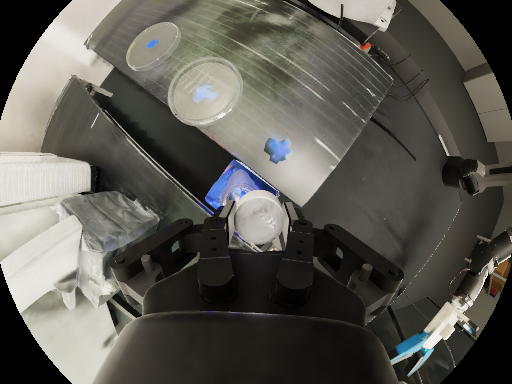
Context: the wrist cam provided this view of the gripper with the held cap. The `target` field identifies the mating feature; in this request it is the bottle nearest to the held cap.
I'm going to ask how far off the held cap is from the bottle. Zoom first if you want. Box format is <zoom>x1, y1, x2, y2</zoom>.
<zoom>180, 150, 300, 270</zoom>
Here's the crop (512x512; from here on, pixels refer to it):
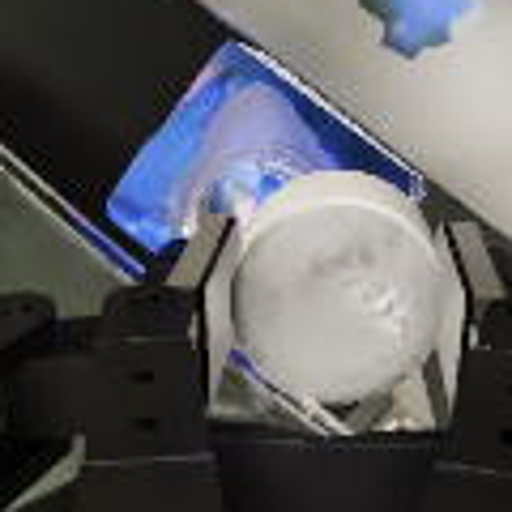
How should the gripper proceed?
Tilt the held cap's tail end 4.9° up in the image, pivoting on its leading end. Move the held cap 20.1 mm left and 2.3 mm up in the image. Then guide it straight on.
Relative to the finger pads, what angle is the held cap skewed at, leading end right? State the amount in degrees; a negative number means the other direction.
-0.9
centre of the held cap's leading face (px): x=337, y=267
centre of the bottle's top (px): x=253, y=234
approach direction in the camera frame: [0.03, -0.12, 0.99]
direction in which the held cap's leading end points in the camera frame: [0.02, -0.20, 0.98]
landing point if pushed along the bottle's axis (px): x=338, y=244
